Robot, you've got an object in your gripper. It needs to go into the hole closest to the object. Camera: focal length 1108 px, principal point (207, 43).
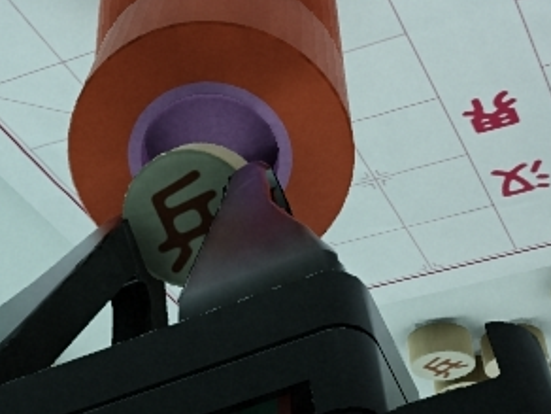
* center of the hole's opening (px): (209, 158)
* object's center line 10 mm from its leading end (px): (192, 216)
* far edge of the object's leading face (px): (190, 272)
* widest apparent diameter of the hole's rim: 139 px
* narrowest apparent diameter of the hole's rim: 124 px
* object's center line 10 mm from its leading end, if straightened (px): (199, 235)
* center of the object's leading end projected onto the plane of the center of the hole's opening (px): (208, 173)

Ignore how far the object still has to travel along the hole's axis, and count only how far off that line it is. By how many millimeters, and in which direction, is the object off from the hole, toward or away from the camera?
3 mm away from the camera

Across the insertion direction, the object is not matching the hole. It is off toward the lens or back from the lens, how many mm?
Back from the lens, 3 mm.

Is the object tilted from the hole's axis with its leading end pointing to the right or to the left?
right

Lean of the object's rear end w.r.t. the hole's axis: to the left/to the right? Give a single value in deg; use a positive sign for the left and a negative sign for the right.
10

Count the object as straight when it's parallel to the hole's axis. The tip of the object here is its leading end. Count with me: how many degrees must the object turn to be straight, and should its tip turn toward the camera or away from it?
19 degrees, toward the camera.
